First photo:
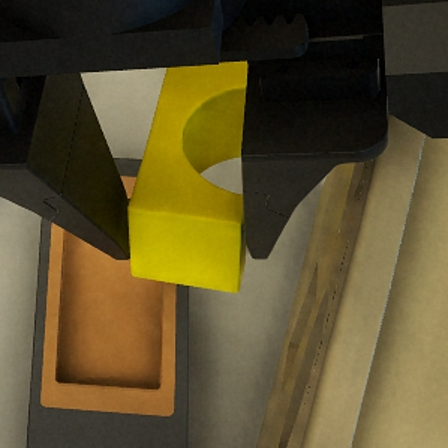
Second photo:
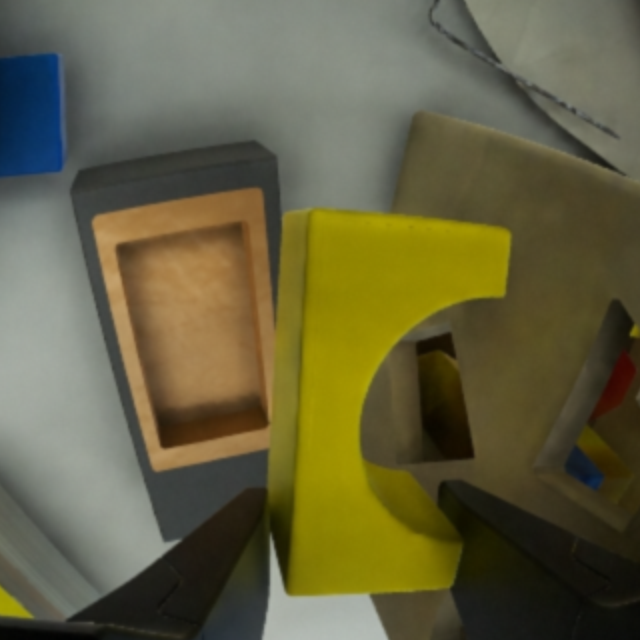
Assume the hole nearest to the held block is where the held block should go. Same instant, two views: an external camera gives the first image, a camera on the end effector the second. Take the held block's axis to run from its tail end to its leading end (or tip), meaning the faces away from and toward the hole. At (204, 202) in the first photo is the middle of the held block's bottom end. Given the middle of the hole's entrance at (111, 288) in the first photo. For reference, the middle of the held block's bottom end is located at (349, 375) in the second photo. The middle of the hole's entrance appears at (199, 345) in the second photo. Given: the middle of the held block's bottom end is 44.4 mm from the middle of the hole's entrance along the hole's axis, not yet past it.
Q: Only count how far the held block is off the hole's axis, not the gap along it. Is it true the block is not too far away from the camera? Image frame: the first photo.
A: No
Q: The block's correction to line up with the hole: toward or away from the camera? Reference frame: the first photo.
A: Toward
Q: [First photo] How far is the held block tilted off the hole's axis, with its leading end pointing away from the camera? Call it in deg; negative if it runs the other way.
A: -16.4
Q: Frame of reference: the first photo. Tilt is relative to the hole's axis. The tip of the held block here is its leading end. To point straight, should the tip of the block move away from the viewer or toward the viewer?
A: away
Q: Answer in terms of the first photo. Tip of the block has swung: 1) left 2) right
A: 2
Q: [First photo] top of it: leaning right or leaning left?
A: left
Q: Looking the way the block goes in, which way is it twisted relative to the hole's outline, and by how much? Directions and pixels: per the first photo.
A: Clockwise, 10.5°
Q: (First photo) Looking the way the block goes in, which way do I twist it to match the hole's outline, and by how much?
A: Counterclockwise, 10.5°
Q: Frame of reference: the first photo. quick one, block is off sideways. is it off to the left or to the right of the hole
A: to the right
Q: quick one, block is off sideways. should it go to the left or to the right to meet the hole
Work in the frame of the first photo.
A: to the left
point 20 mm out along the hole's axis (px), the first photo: (112, 267)
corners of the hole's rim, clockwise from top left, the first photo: (65, 195), (164, 200), (161, 390), (54, 382)
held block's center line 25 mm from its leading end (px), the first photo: (202, 144)
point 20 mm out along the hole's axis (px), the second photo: (210, 386)
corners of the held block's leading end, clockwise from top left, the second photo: (281, 210), (438, 224), (402, 512), (264, 514)
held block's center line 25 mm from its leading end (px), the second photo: (385, 419)
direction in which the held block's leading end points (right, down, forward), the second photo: [-0.11, -0.31, 0.94]
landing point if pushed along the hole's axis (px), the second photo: (290, 285)
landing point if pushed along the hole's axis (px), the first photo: (192, 256)
